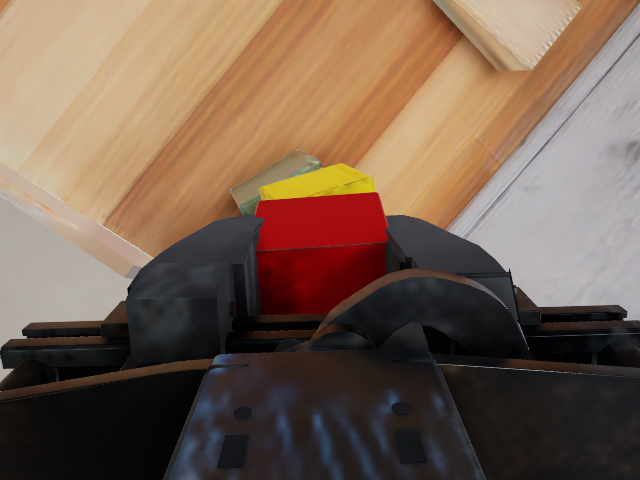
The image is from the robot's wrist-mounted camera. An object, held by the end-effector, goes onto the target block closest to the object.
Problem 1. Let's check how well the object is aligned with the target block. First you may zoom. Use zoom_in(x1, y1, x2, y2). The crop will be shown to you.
zoom_in(190, 120, 500, 430)
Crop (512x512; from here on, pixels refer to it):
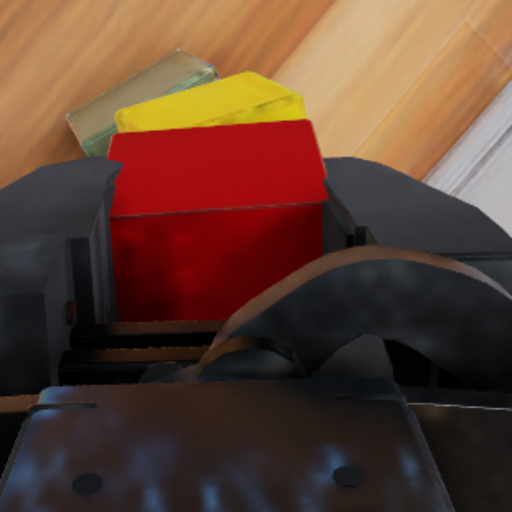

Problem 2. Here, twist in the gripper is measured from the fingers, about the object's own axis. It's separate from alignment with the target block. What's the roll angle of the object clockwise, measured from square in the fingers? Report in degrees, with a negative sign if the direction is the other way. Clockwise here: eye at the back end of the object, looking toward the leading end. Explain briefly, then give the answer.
Across its leading end, its midline runs from (122, 217) to (314, 203)
Square in the fingers, that would run from (122, 213) to (314, 207)
So it's rolled about 3° anticlockwise
So: -3

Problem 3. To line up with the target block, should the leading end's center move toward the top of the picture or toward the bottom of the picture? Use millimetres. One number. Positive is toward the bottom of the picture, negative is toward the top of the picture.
2.3

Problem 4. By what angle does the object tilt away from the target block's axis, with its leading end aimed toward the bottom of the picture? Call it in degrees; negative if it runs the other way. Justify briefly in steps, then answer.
Leading end at (218, 210)
20 mm back along its center line: (219, 275)
If it were straight, that would be at (259, 252)
The difference has a component of 21.4 px toward the bottom of the picture
At about 7.05 px/mm, that's 21.4 / 7.05 = 3.0 mm
Its back end leans asin(3.0 / 20) = 9° that way, so its leading end points toward the top of the picture
So: -9

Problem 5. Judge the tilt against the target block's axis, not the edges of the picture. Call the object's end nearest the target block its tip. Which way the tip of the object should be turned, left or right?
It should be turned to the left.

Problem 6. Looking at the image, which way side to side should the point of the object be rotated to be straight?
Left

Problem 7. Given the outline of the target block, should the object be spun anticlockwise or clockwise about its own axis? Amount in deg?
anticlockwise, 8°
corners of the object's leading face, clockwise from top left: (111, 132), (311, 117), (317, 282), (133, 295)
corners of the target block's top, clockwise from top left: (141, 142), (305, 92), (337, 248), (184, 300)
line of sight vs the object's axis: 26°
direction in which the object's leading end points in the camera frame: [0.00, -0.42, 0.91]
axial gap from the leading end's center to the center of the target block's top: 13.3 mm
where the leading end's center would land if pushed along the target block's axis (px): (196, 188)
